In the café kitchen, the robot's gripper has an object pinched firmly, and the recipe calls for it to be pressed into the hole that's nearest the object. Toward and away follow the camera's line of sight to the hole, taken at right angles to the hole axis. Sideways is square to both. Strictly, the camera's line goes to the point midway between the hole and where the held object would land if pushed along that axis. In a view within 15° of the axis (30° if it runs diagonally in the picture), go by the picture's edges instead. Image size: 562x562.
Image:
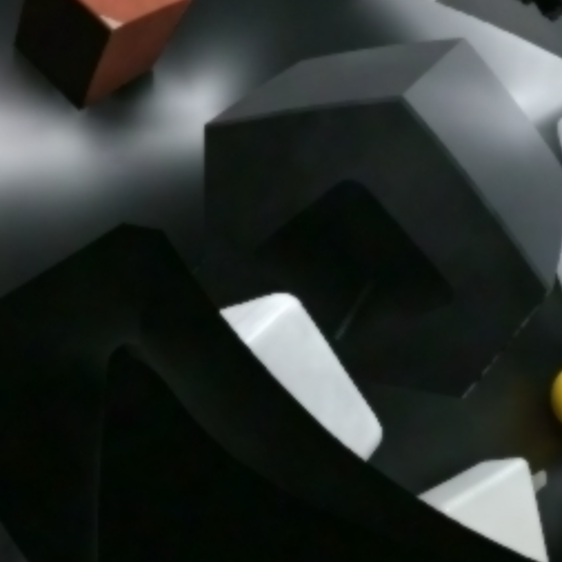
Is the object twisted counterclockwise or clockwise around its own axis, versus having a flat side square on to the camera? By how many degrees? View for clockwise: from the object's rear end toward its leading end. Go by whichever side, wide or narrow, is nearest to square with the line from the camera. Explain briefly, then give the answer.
Across its leading end, its midline runs from [235, 302] to [324, 427]
Square to the camera, that would run from [224, 311] to [340, 424]
So it's rolled about 21° clockwise
Answer: 21° clockwise
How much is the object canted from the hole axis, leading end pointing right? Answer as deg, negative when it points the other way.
9
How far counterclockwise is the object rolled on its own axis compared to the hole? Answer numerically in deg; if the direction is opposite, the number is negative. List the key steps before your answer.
Across its leading end, its midline runs from [235, 302] to [324, 427]
Matched to the hole, that would run from [230, 305] to [331, 427]
So it's rolled about 8° clockwise
Answer: -8
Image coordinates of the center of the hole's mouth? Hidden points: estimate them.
[345, 273]
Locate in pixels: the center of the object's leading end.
[282, 368]
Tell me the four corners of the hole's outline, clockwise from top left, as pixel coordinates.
[248, 253], [352, 172], [462, 299], [341, 345]
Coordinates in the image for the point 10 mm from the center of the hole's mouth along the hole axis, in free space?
[321, 308]
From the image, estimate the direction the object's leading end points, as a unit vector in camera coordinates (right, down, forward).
[0.56, -0.63, 0.54]
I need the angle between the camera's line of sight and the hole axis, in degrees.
49
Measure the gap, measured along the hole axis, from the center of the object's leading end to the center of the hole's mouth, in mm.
24.3
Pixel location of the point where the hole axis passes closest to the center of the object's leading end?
[281, 366]
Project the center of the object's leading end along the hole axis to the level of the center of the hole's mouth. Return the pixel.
[345, 274]
